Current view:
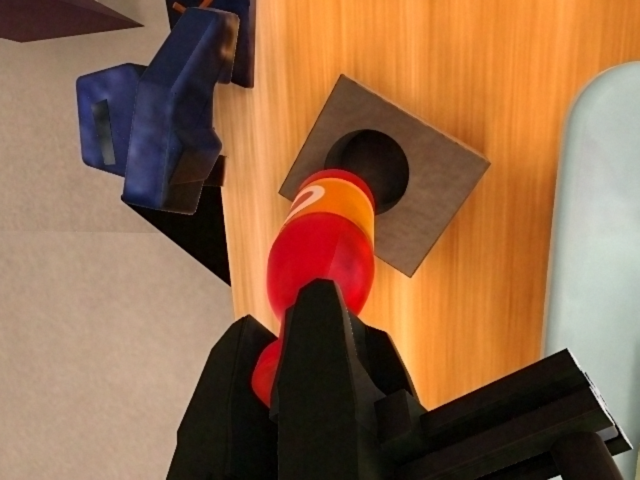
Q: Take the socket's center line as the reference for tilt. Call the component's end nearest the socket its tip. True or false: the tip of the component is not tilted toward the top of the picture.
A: False
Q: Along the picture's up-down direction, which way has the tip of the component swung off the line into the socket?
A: Upward
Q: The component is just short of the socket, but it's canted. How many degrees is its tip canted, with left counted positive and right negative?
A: +10°
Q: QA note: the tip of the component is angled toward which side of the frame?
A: Left
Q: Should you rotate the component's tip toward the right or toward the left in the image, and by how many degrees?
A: Toward the right, 10°
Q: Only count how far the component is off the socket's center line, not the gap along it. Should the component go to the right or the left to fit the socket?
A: It should go to the right.
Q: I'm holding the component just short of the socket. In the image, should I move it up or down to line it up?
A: up
